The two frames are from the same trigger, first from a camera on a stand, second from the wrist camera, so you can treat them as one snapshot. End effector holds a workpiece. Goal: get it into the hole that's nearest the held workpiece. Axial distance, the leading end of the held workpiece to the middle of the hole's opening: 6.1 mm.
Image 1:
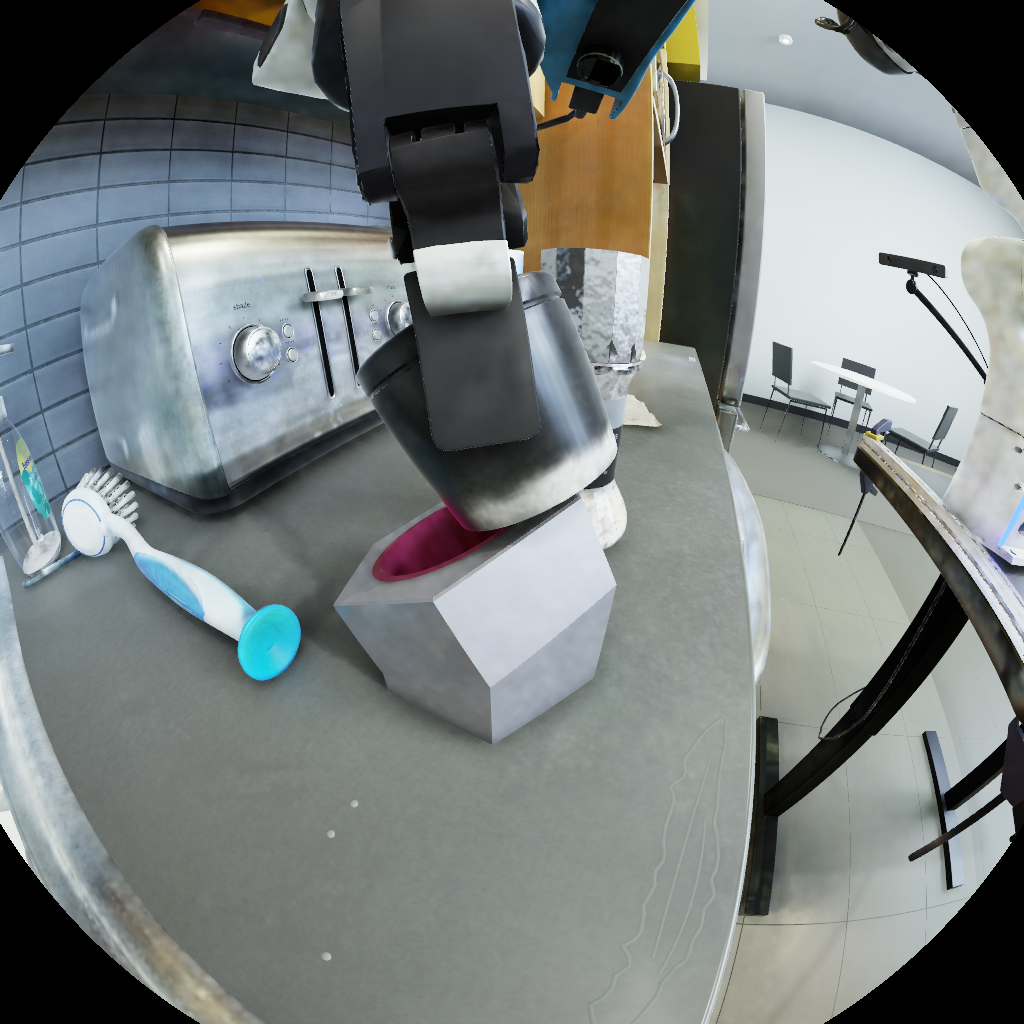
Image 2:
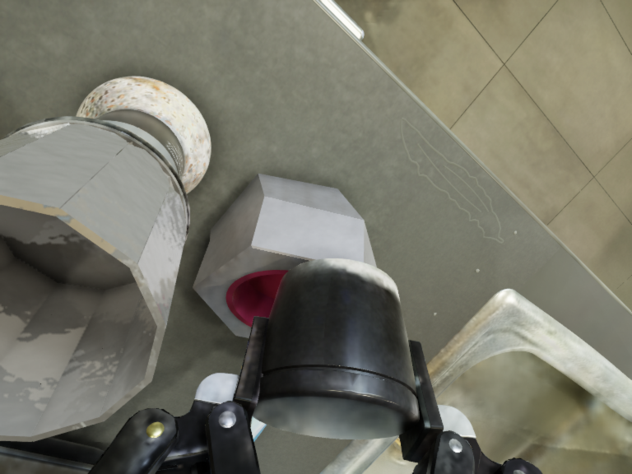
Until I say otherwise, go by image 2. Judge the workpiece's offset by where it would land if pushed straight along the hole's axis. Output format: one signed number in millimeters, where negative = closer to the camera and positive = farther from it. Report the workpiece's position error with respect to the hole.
-29.3

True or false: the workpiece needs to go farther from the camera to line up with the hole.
True

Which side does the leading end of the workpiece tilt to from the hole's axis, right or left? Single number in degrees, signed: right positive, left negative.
0

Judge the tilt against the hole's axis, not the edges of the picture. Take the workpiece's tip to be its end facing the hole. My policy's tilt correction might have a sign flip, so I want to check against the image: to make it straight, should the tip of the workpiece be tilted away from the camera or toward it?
The tip should be tilted away from the camera.

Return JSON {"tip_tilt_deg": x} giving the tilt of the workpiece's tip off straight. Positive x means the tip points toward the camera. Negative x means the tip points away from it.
{"tip_tilt_deg": 3}

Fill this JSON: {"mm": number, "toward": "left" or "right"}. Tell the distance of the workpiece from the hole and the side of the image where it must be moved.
{"mm": 21.4, "toward": "left"}

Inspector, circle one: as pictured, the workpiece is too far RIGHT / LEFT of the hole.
Right
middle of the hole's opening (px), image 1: (453, 525)
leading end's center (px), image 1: (537, 482)
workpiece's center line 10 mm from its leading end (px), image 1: (522, 452)
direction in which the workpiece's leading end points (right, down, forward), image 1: [0.46, 0.83, 0.30]
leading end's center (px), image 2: (338, 291)
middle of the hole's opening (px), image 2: (289, 308)
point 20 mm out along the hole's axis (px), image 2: (283, 346)
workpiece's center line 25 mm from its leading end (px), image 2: (334, 346)
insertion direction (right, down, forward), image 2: [0.09, -0.74, 0.67]
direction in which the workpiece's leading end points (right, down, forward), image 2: [0.10, -0.77, 0.63]
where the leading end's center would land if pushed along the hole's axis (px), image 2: (338, 279)
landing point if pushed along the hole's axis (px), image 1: (546, 501)
